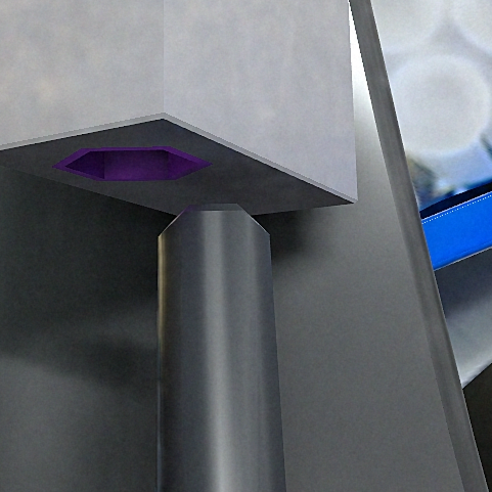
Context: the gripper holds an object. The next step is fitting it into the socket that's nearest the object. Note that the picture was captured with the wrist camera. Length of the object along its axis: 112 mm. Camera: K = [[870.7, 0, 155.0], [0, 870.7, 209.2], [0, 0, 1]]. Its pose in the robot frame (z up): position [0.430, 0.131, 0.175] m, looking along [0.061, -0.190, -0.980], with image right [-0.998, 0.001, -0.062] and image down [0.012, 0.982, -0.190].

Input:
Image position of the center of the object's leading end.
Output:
[213, 224]
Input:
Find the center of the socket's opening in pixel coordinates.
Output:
[131, 165]
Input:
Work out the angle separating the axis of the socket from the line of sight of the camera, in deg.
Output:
76
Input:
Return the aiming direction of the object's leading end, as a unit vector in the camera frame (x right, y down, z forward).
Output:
[0.01, -0.85, 0.53]
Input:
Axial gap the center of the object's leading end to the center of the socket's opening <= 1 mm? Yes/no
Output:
no
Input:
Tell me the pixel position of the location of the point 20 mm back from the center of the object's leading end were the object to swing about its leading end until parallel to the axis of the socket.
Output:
[215, 356]
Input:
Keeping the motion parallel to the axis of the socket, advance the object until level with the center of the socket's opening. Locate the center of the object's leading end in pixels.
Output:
[212, 175]
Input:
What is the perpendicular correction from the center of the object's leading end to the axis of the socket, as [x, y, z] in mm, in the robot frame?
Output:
[12.0, 0.0, 7.3]
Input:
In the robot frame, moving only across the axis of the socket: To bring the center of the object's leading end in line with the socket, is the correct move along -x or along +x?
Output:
+x
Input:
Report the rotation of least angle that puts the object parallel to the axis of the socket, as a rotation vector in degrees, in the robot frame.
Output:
[-21, 0, -1]
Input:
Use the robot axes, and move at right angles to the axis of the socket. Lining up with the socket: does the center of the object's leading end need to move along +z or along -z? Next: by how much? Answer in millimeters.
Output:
7 mm +z
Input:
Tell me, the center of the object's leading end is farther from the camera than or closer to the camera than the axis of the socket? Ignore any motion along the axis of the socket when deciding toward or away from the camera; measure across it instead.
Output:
farther
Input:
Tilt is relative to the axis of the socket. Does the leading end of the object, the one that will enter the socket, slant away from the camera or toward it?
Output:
away
